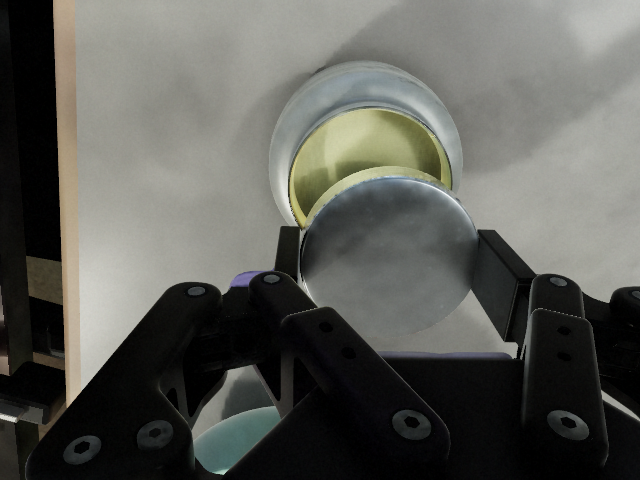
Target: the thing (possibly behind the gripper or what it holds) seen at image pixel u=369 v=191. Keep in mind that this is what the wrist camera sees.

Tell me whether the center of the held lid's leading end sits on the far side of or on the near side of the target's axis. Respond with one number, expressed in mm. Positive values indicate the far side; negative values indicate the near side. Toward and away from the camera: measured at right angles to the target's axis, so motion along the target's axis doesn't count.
+23.5
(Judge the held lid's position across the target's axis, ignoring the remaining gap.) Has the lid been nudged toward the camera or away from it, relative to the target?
Away from it
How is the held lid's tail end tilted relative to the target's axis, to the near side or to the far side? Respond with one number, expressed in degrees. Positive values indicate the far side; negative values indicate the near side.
0
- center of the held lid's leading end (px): [385, 248]
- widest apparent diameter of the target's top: 166 px
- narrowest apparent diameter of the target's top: 156 px
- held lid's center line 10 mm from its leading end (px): [388, 260]
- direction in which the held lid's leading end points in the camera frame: [0.00, -0.40, 0.91]
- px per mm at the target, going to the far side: 2.7
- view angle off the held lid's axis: 26°
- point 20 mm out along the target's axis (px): [374, 210]
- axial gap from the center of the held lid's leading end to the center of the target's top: 0.7 mm
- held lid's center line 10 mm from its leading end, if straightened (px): [388, 261]
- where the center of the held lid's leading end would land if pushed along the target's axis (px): [385, 248]
